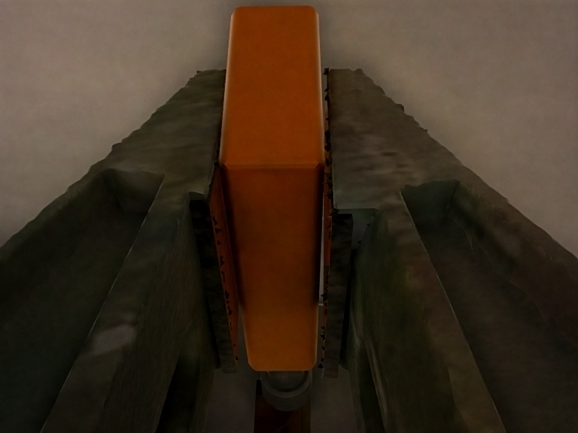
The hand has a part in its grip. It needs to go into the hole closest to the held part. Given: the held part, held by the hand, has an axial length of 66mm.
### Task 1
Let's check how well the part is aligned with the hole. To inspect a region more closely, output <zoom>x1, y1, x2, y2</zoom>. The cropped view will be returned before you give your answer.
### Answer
<zoom>200, 203, 430, 433</zoom>
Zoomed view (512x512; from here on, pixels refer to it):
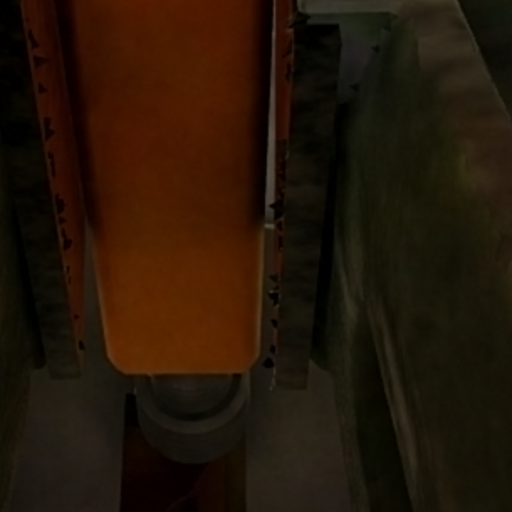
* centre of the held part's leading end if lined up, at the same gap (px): [200, 436]
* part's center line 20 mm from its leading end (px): [187, 285]
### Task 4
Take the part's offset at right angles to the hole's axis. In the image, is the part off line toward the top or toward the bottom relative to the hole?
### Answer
Toward the top
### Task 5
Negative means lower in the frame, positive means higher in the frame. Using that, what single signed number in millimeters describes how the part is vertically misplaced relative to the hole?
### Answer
+1.7 mm
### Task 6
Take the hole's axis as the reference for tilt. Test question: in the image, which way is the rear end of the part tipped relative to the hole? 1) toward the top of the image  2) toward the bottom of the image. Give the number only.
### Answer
2
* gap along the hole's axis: 4.5 mm
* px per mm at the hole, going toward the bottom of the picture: 13.0
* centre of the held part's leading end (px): [193, 413]
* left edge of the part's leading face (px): [138, 413]
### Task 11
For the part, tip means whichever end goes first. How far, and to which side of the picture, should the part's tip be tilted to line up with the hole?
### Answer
15° to the left
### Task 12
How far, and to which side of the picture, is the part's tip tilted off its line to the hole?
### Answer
15° to the right
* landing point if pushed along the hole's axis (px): [178, 437]
